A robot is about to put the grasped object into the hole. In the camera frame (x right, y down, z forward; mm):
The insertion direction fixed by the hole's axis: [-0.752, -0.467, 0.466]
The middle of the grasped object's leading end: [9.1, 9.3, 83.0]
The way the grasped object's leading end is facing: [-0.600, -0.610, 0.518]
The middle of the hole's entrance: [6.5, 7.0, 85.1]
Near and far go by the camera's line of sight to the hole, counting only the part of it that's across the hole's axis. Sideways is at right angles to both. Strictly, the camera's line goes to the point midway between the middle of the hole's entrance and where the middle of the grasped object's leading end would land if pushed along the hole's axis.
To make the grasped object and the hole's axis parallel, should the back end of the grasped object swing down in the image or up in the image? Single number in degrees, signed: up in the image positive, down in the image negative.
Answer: 12
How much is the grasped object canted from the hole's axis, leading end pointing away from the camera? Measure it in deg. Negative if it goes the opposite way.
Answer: 4
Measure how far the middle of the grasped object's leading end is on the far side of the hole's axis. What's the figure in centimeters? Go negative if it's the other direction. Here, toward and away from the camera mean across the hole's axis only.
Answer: -0.03
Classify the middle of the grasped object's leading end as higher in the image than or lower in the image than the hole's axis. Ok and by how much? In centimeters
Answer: Lower, 0.07 cm
